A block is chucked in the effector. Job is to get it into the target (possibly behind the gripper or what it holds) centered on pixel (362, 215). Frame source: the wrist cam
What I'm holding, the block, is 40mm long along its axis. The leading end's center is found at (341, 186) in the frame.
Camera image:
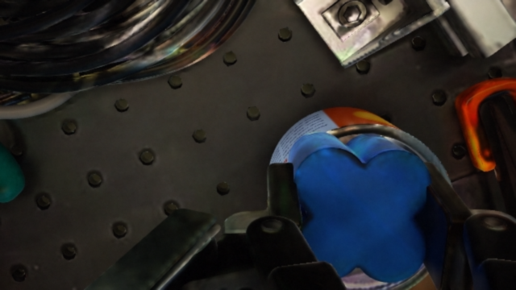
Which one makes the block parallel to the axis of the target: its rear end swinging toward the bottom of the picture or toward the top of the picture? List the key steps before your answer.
Leading end at (341, 186)
30 mm back along its center line: (355, 207)
If it were straight, that would be at (358, 212)
The difference has a component of 5.0 px toward the top of the picture
At about 3.37 px/mm, that's 5.0 / 3.37 = 1.5 mm
Its rear end leans asin(1.5 / 30) = 3° that way, so its leading end points toward the bottom of the picture
So: Down
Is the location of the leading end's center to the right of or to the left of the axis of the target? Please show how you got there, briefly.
Leading end at (341, 186), target at (362, 215)
Gap along the axis ≈ 3.6 mm
Pushed straight in, it lands at (339, 183)
Its miss has a component of 23.8 px left
Scale that way ≈ 2.89 px/mm
Offset = 23.8 / 2.89 = 8.2 mm
So: Left
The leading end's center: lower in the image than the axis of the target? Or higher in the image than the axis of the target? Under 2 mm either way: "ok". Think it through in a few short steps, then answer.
Leading end at (341, 186), target at (362, 215)
Gap along the axis ≈ 3.6 mm
Pushed straight in, it lands at (339, 183)
Its miss has a component of 32.2 px toward the top of the picture
Scale that way ≈ 2.79 px/mm
Offset = 32.2 / 2.79 = 11.5 mm
So: Higher
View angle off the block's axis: 14°
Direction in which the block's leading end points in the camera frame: [0.01, -0.13, 0.99]
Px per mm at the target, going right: 2.9
